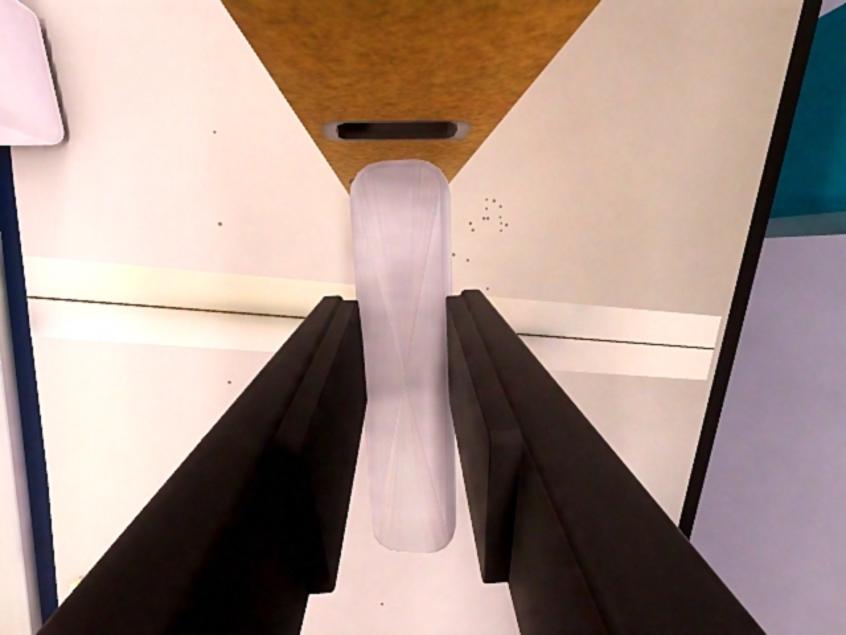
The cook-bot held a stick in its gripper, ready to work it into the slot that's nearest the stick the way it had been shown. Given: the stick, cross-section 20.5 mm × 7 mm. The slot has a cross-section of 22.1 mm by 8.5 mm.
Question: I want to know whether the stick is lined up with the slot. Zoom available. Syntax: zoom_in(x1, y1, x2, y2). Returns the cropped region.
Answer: zoom_in(100, 30, 590, 520)
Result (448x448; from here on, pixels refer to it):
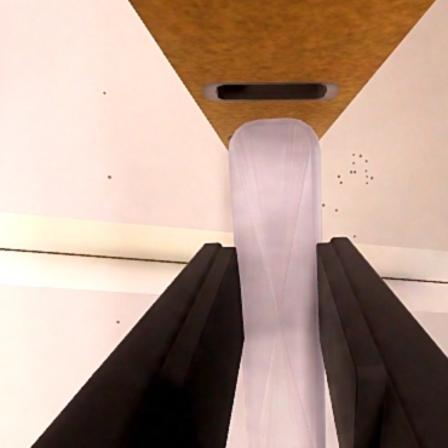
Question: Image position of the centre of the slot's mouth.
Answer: (272, 92)
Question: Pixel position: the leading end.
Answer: (273, 119)
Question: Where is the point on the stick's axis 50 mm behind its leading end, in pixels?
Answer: (282, 337)
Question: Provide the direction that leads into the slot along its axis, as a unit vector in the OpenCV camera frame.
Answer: [-0.04, -0.98, -0.18]
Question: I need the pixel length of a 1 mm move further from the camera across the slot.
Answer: 1.8
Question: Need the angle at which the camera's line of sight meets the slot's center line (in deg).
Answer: 72.0°
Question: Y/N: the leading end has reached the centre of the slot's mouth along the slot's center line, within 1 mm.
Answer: no
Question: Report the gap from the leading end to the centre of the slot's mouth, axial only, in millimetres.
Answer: 4 mm
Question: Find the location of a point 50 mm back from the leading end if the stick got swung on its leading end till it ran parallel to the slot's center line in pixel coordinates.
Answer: (283, 336)
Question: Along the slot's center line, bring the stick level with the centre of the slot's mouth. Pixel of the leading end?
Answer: (272, 100)
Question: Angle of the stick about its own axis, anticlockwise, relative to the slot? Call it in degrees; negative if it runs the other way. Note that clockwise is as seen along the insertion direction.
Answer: +10.6
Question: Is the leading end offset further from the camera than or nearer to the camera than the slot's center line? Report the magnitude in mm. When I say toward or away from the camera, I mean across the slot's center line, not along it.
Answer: further, 5 mm
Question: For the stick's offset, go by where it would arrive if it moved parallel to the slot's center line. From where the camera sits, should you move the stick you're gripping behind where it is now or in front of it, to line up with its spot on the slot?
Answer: In front
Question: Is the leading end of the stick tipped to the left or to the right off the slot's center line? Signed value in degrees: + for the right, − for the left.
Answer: +0.4
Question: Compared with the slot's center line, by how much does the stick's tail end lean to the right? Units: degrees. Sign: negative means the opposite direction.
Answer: -0.4
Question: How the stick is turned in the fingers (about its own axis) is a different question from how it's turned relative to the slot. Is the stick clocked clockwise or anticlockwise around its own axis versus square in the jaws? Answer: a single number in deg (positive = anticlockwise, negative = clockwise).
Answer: +7.0
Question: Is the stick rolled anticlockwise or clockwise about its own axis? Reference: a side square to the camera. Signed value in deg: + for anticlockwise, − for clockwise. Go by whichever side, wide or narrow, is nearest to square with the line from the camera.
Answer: +8.4
